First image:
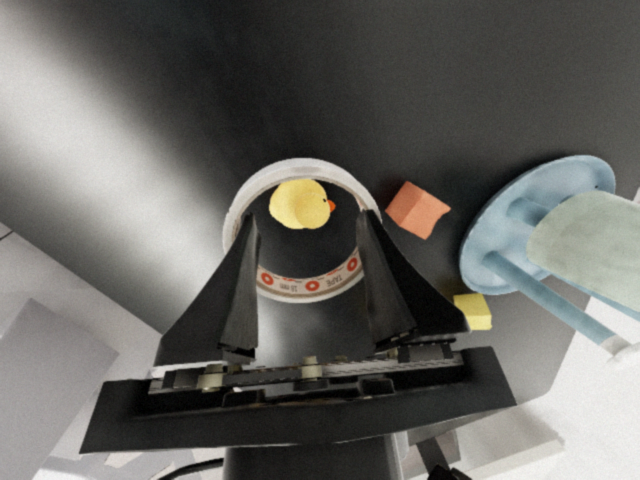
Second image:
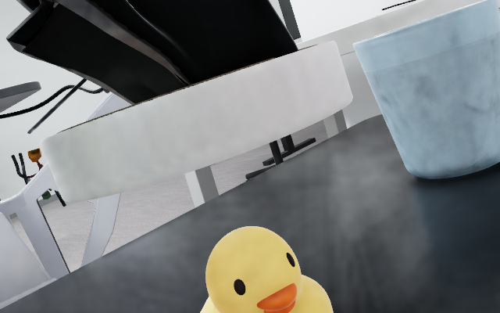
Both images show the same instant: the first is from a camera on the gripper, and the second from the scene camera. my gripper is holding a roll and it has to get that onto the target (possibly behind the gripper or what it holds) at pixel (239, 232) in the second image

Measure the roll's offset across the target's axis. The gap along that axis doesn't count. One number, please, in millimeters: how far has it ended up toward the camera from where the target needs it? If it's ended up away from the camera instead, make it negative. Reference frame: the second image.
-10.5 mm
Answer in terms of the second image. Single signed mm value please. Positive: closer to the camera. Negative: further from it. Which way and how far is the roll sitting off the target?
-10.5
